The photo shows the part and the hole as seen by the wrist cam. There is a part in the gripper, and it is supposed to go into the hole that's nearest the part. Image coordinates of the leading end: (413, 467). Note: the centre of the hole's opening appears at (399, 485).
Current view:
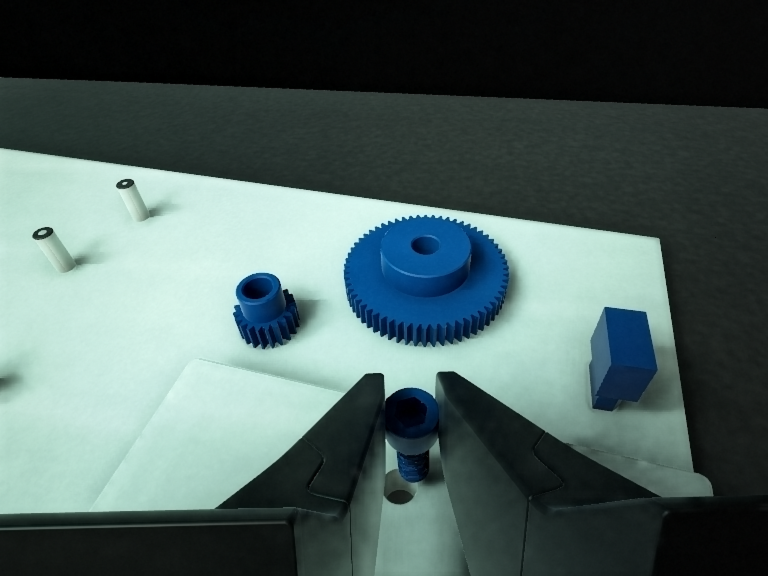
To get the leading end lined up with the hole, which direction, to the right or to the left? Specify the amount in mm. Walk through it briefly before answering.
Leading end at (413, 467), hole at (399, 485)
Gap along the axis ≈ 4.1 mm
Pushed straight in, it lands at (413, 473)
Its miss has a component of 14.6 px to the right
Scale that way ≈ 3.88 px/mm
Offset = 14.6 / 3.88 = 3.8 mm
Final answer: 3.8 mm left

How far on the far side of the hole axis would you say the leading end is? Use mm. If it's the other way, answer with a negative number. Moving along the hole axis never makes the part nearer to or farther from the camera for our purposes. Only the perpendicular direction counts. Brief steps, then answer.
Leading end at (413, 467), hole at (399, 485)
Gap along the axis ≈ 4.1 mm
Pushed straight in, it lands at (413, 473)
Its miss has a component of 11.8 px further from the camera
Scale that way ≈ 3.85 px/mm
Offset = 11.8 / 3.85 = 3.1 mm
Final answer: 3.1

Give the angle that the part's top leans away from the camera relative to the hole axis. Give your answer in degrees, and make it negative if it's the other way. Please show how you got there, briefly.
Leading end at (413, 467)
20 mm back along its center line: (411, 429)
If it were straight, that would be at (413, 428)
The difference has a component of 0.3 px nearer to the camera
At about 4.11 px/mm, that's 0.3 / 4.11 = 0.1 mm
Its top leans asin(0.1 / 20) = 0° that way
Final answer: 0

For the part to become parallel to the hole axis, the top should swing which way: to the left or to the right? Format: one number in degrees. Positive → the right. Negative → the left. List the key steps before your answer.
Leading end at (413, 467)
20 mm back along its center line: (411, 429)
If it were straight, that would be at (413, 428)
The difference has a component of 2.1 px to the left
At about 4.47 px/mm, that's 2.1 / 4.47 = 0.5 mm
Its top leans asin(0.5 / 20) = 1° that way, so its leading end points to the right
Final answer: 1

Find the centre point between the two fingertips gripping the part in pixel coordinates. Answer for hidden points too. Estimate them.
(405, 394)

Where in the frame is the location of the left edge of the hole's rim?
(381, 485)

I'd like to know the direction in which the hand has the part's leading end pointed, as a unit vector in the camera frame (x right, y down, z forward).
[0.07, 0.69, 0.72]

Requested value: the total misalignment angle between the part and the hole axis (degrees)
1
